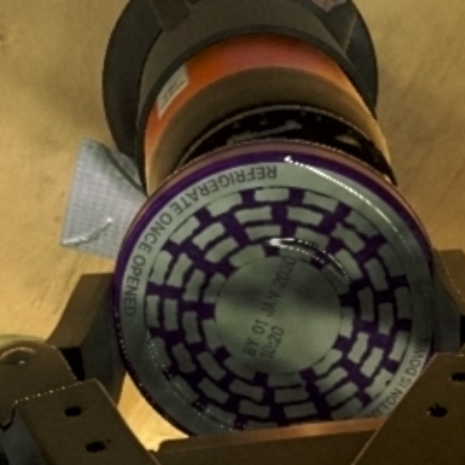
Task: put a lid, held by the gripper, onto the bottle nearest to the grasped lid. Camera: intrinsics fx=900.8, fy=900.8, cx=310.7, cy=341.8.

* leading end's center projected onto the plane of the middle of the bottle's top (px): [252, 208]
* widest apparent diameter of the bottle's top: 232 px
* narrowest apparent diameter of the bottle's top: 206 px

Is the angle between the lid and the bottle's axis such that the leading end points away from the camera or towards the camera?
away

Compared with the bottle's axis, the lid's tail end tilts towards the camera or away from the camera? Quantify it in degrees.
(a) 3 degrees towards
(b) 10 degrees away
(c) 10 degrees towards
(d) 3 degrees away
c
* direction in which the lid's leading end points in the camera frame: [-0.04, -0.40, 0.92]
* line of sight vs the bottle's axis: 27 degrees
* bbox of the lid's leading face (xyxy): [113, 139, 439, 444]
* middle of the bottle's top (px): [289, 242]

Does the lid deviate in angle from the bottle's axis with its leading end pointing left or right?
right
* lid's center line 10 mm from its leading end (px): [278, 321]

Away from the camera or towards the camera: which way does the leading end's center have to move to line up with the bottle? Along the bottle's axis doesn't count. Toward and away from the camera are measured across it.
away

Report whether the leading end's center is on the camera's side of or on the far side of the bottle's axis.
camera's side
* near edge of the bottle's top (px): [257, 133]
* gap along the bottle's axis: 0.049 m
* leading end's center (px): [277, 302]
